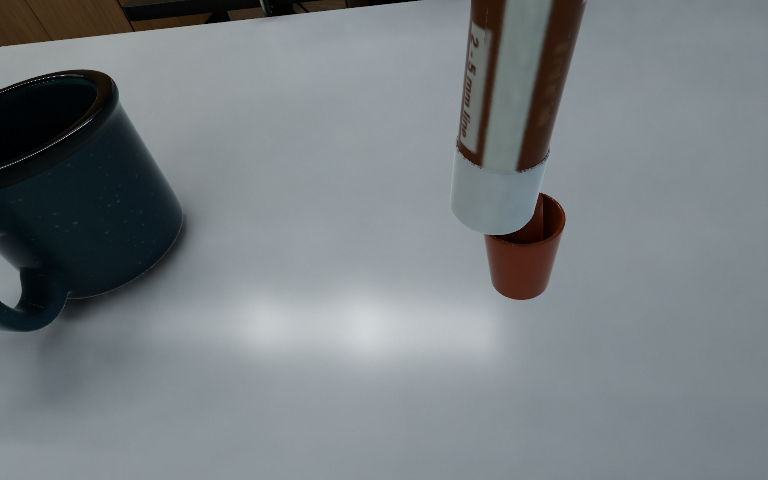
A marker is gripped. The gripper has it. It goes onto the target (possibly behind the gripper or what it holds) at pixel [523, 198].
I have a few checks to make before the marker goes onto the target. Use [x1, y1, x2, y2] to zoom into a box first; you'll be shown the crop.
[390, 110, 580, 300]
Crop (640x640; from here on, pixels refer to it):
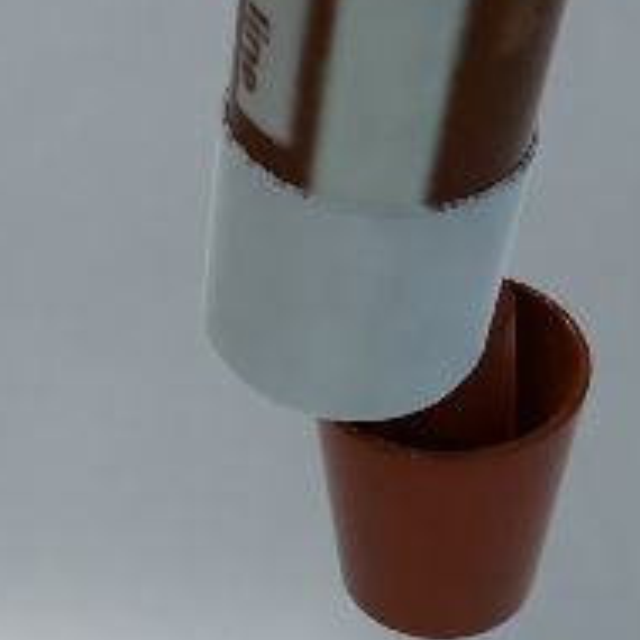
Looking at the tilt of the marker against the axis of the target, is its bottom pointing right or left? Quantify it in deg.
8° left
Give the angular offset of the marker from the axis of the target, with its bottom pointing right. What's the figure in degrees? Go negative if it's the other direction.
-8
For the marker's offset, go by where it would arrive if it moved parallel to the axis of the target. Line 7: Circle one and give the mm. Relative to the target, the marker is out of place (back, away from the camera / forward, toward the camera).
Forward, toward the camera, 5.7 mm
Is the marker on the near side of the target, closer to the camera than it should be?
Yes
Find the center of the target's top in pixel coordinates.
[449, 299]
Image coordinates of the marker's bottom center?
[340, 328]
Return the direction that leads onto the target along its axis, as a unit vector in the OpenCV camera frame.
[0.17, 0.68, 0.71]
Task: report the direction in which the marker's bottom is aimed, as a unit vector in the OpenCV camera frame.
[0.03, 0.68, 0.73]
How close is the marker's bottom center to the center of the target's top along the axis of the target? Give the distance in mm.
2.8 mm
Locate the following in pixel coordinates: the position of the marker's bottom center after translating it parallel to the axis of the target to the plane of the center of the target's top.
[340, 359]
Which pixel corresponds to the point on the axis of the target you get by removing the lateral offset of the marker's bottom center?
[450, 267]
